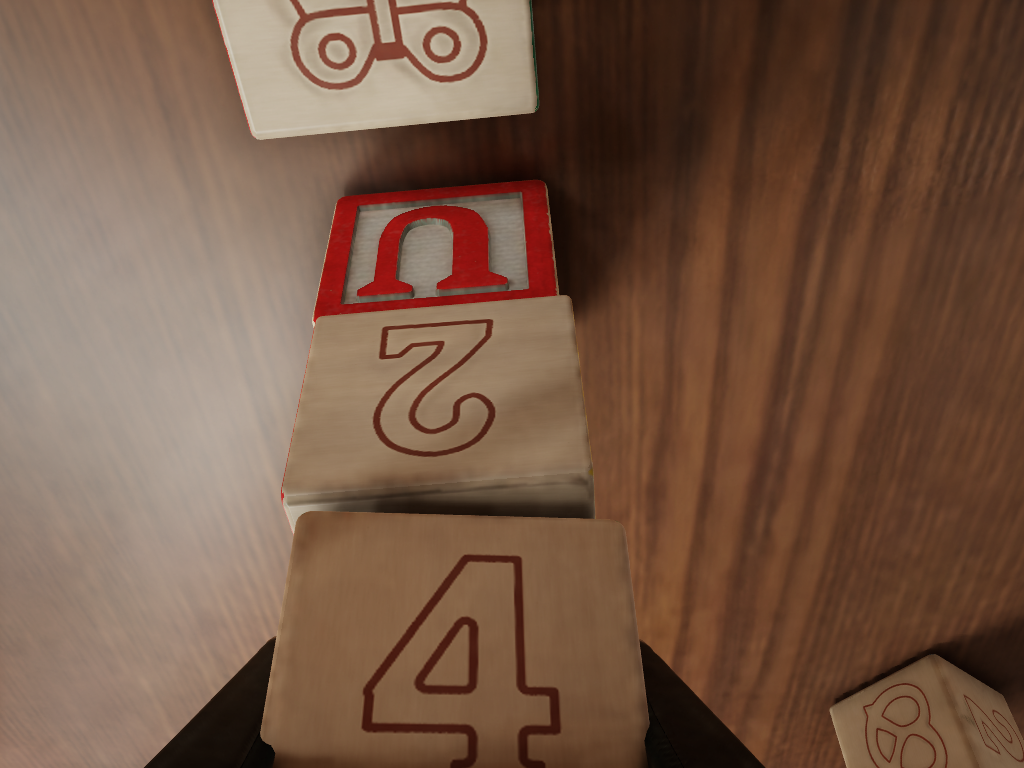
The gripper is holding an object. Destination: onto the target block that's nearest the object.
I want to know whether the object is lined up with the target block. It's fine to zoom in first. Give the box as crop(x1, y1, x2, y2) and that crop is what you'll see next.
crop(100, 168, 700, 768)
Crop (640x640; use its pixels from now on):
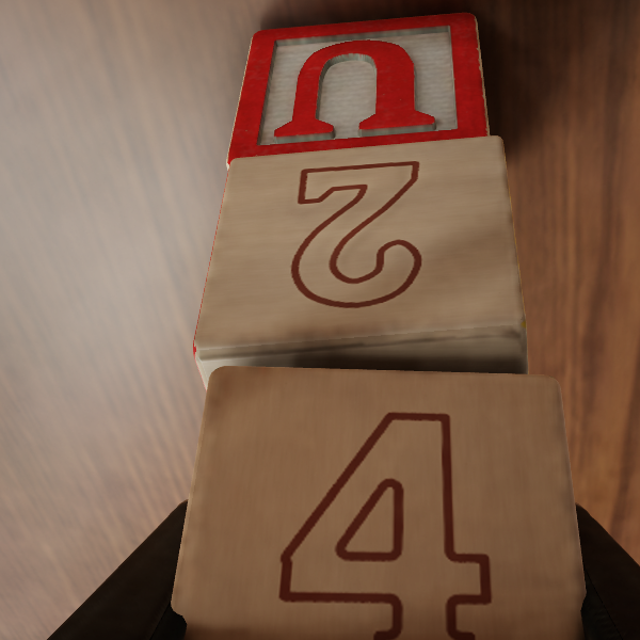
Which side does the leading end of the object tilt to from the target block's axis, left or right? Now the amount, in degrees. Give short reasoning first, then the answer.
Leading end at (381, 462)
10 mm back along its center line: (379, 561)
If it were straight, that would be at (380, 557)
The difference has a component of 0.8 px left
At about 11.48 px/mm, that's 0.8 / 11.48 = 0.1 mm
Its back end leans asin(0.1 / 10) = 1° that way, so its leading end points right
=> right, 1 degree
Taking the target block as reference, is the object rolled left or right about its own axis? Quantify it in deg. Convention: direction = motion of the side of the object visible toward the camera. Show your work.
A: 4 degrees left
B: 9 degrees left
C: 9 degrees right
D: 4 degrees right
Across its leading end, its midline runs from (222, 458) to (538, 465)
Matched to the target block, that would run from (225, 472) to (539, 452)
So it's rolled about 9° right
=> C
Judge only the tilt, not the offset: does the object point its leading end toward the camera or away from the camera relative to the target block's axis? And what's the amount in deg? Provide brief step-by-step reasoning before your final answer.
Leading end at (381, 462)
10 mm back along its center line: (379, 561)
If it were straight, that would be at (380, 557)
The difference has a component of 4.6 px away from the camera
At about 6.24 px/mm, that's 4.6 / 6.24 = 0.7 mm
Its back end leans asin(0.7 / 10) = 4° that way, so its leading end points toward the camera
=> toward, 4 degrees
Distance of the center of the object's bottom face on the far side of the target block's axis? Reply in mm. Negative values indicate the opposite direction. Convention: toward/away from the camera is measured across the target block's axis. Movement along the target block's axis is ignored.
-1.5
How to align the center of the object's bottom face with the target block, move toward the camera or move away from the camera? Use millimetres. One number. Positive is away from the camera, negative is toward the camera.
1.5
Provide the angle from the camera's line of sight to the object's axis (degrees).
58 degrees
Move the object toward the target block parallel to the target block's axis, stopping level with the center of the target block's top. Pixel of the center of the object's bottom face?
(382, 430)
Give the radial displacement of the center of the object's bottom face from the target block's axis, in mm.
1.6 mm
